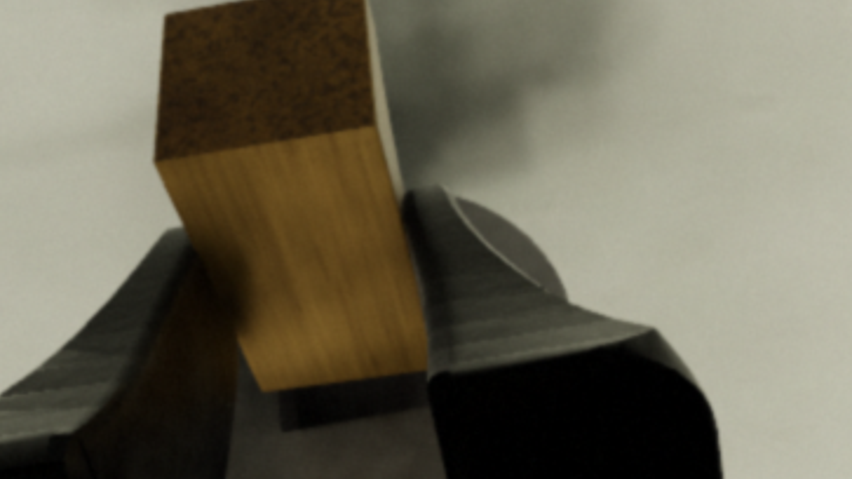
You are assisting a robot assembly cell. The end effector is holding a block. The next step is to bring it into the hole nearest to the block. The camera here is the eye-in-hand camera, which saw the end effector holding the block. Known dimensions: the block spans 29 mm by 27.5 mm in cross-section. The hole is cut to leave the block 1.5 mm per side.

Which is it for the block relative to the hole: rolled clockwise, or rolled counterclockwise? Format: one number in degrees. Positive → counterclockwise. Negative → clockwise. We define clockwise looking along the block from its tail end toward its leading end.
-4
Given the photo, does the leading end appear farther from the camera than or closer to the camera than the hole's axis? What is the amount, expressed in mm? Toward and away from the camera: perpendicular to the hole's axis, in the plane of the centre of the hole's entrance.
farther, 1.9 mm
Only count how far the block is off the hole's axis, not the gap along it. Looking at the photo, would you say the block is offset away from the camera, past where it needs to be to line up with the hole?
Yes
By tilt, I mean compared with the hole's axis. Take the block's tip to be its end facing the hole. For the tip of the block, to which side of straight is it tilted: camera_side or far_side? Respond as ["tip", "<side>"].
["tip", "far_side"]
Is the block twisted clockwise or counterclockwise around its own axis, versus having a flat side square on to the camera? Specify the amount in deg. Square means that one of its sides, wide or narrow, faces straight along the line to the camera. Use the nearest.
clockwise, 13°
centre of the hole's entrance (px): [368, 336]
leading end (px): [345, 306]
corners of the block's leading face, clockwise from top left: [259, 252], [424, 227], [441, 368], [260, 392]
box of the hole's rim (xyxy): [270, 249, 478, 433]
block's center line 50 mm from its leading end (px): [276, 107]
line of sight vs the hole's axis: 37°
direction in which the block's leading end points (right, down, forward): [0.23, 0.68, 0.70]
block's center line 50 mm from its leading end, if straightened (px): [277, 90]
